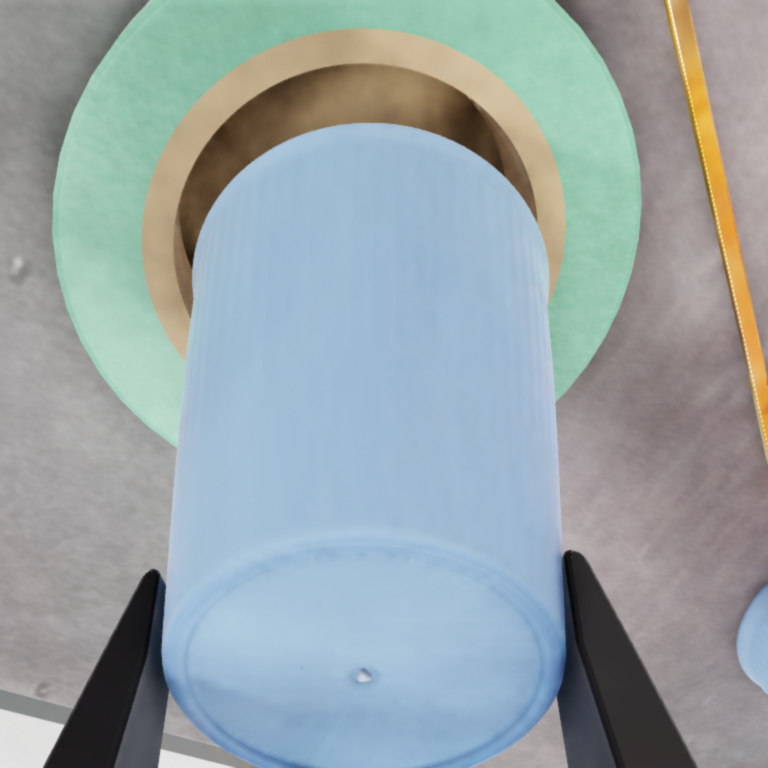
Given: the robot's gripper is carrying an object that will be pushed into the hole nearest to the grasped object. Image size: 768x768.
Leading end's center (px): (371, 295)
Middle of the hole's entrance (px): (360, 255)
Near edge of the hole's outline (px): (296, 75)
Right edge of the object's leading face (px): (545, 248)
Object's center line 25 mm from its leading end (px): (370, 353)
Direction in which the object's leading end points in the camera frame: [0.00, -0.58, 0.81]
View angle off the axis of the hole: 22°
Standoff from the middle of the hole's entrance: 9.1 mm
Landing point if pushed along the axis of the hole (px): (365, 280)
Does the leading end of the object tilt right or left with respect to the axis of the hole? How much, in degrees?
10° right
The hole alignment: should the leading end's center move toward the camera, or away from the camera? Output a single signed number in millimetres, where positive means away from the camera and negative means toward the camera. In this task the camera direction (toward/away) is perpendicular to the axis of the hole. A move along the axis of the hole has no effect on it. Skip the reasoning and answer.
-6.8
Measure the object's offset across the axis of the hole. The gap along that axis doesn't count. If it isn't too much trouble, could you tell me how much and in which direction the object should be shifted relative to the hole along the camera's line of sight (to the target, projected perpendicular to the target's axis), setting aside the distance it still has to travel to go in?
6.8 mm toward the camera
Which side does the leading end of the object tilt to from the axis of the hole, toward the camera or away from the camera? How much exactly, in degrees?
4° toward
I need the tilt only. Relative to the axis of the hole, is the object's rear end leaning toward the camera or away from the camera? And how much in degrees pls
4° away
